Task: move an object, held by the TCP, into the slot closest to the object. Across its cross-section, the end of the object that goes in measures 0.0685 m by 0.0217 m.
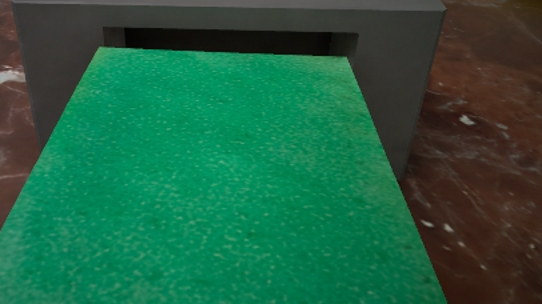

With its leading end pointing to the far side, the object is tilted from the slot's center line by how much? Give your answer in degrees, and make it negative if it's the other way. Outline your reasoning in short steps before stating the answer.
If it were straight, the object would be seen about 31° from end-on
It's seen about 27° from end-on
Its rear end leans 31 - 27 = 4° to the near side, so its leading end points to the far side
Final answer: +4
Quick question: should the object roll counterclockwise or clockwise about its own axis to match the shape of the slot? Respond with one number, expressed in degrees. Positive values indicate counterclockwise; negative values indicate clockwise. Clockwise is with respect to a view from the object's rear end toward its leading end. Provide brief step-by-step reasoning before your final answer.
Across its leading end, its midline runs from [101, 80] to [341, 90]
Matched to the slot, that would run from [101, 81] to [341, 89]
So it's rolled about 0°
Final answer: 0
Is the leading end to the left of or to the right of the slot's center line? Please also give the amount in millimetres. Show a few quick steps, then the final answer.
Leading end at [220, 85], slot at [228, 69]
Gap along the axis ≈ 9.0 mm
Pushed straight in, it lands at [220, 69]
Its miss has a component of 8.0 px left
Scale that way ≈ 3.36 px/mm
Offset = 8.0 / 3.36 = 2.4 mm
Final answer: 2.4 mm left
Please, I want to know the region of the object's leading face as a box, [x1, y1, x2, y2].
[99, 46, 346, 122]
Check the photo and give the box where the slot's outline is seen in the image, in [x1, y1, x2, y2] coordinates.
[102, 26, 359, 109]
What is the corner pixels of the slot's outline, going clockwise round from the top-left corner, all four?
[102, 26], [359, 31], [345, 109], [110, 104]
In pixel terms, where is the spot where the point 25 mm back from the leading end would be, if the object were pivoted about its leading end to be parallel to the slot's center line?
[220, 137]
